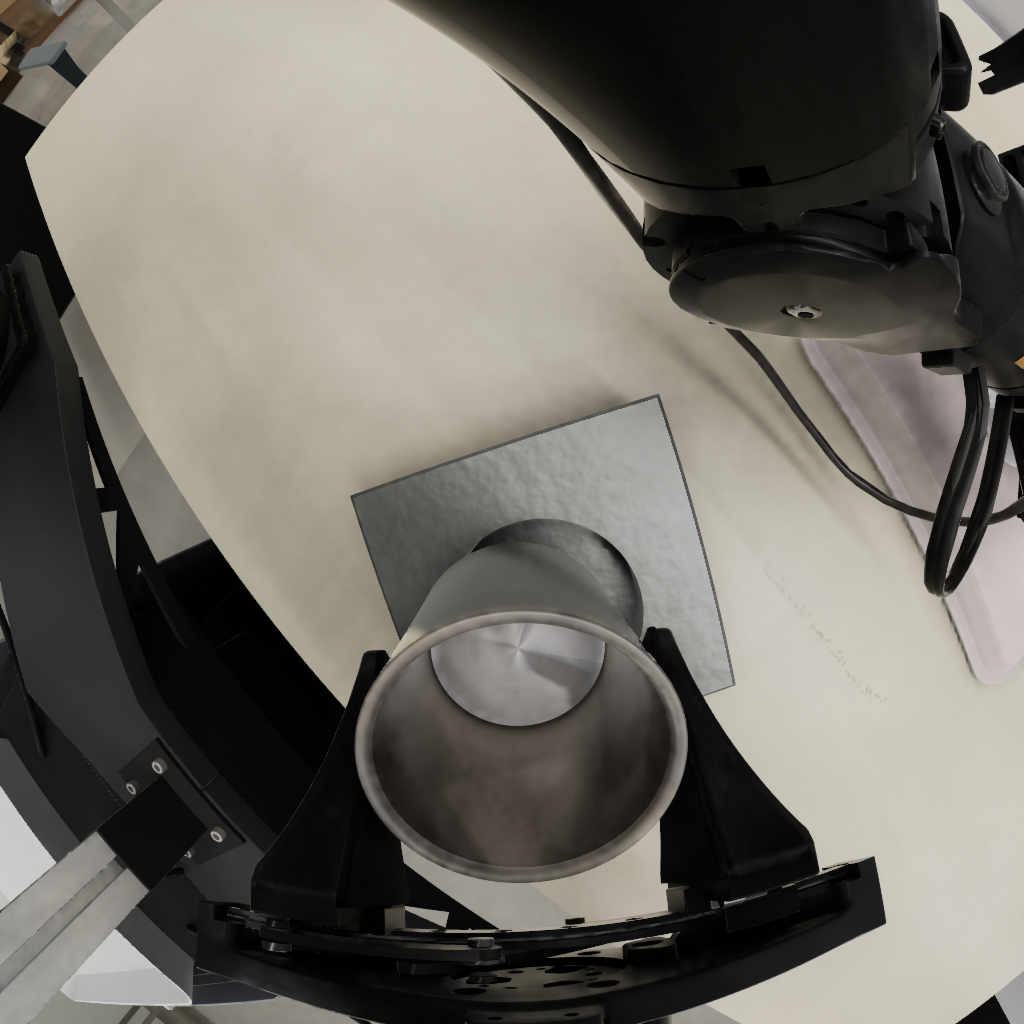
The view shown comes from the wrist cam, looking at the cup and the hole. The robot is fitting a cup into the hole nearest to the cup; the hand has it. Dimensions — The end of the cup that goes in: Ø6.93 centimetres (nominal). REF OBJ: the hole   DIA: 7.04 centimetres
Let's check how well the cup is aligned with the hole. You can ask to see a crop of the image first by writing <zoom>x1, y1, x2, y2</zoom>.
<zoom>330, 390, 780, 840</zoom>
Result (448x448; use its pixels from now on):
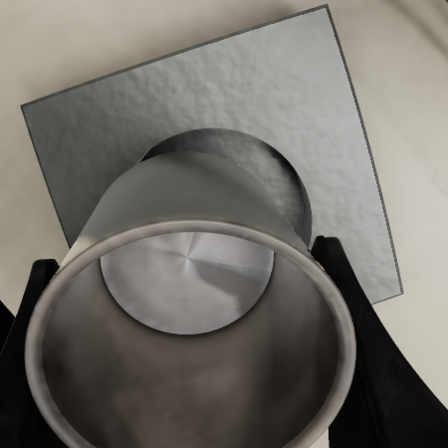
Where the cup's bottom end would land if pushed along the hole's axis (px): [187, 245]
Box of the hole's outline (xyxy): [115, 128, 312, 316]
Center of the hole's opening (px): [212, 227]
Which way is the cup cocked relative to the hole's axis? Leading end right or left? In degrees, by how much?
Left, 5.9°
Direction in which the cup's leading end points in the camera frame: [0.00, -0.10, 1.00]
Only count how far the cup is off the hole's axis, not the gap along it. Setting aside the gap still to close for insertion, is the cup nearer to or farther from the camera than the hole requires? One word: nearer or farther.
farther
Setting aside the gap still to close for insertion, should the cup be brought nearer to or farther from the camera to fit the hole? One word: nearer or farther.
nearer
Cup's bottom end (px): [186, 249]
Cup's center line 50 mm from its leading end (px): [189, 314]
